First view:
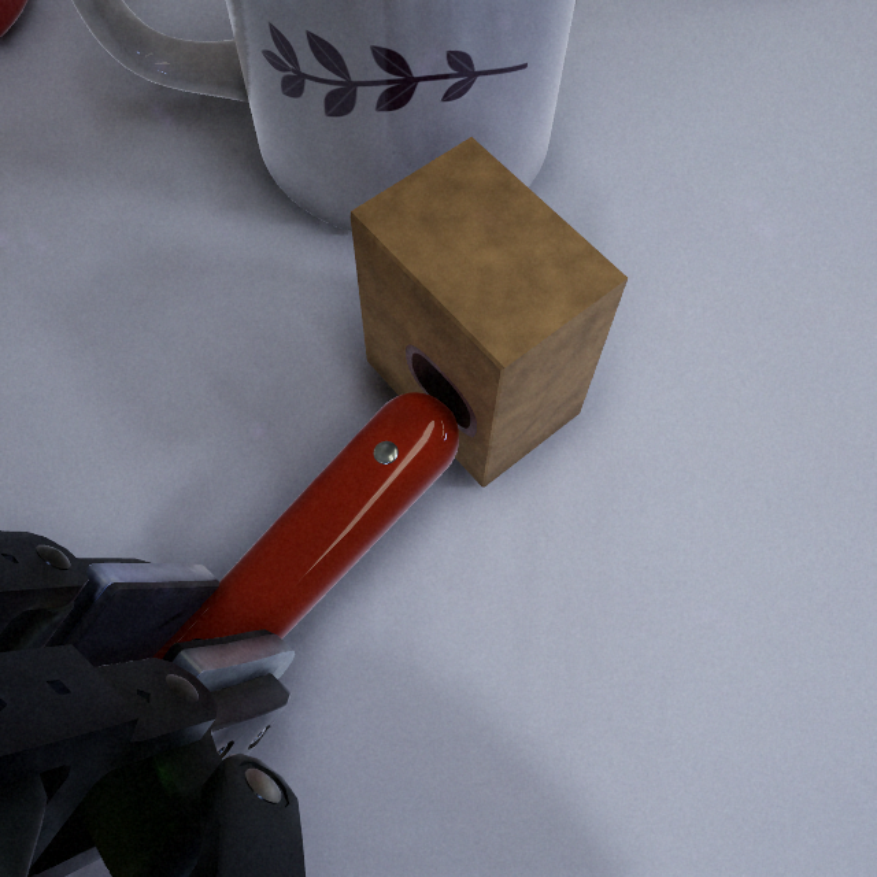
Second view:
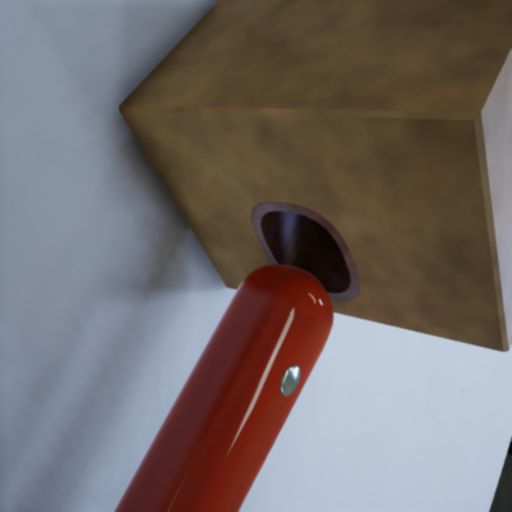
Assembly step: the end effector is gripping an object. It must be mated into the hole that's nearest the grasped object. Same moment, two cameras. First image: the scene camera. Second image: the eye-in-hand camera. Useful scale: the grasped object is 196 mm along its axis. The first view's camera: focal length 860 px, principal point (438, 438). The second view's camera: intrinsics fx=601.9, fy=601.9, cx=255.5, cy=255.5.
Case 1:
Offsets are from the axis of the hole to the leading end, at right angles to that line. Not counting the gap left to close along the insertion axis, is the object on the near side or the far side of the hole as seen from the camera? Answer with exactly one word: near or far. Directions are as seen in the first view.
near
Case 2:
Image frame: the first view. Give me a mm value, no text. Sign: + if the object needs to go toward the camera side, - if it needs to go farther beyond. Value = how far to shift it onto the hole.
-1.0
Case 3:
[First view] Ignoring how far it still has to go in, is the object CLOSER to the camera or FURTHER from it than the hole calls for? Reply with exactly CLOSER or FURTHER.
CLOSER
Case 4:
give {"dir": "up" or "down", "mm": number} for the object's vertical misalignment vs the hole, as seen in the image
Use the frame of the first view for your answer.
{"dir": "down", "mm": 3.1}
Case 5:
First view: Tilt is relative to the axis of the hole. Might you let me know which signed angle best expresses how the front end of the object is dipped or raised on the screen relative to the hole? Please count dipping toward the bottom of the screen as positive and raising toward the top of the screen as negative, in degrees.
-10°
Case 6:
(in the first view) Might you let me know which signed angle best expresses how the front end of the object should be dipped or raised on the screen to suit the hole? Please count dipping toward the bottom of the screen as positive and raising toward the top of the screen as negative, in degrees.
+10°
